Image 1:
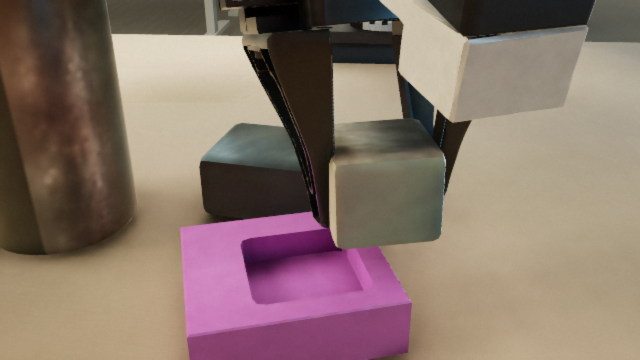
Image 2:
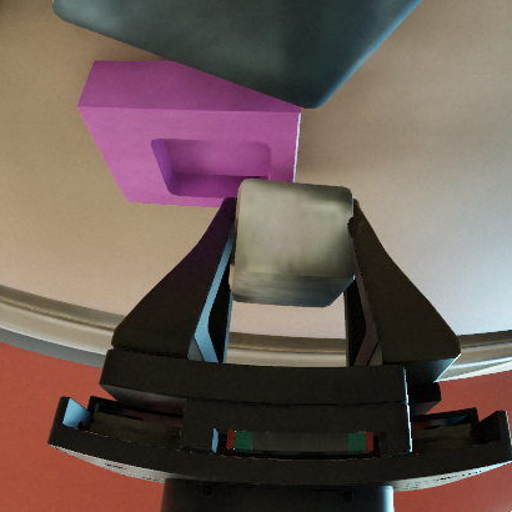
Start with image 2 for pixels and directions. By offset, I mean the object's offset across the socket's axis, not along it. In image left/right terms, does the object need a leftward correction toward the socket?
Yes
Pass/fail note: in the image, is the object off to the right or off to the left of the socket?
Off to the right
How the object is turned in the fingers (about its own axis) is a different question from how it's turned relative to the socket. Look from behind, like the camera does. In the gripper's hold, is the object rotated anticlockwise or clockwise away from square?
It's rotated clockwise by 8 degrees.
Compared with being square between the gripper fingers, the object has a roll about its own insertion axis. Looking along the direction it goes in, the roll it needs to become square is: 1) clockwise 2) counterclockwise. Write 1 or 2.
2
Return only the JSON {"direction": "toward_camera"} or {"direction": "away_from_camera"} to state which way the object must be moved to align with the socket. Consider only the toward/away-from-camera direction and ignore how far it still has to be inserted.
{"direction": "away_from_camera"}
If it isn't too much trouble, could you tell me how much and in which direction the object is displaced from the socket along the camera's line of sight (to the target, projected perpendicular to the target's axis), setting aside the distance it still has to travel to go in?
2.1 mm toward the camera
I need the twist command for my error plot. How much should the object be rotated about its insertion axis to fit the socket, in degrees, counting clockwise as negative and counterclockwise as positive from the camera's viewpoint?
6°
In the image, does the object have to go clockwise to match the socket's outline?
No.
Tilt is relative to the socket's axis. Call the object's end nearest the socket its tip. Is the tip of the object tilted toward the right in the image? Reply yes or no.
yes
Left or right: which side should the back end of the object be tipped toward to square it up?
Right
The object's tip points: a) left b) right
b
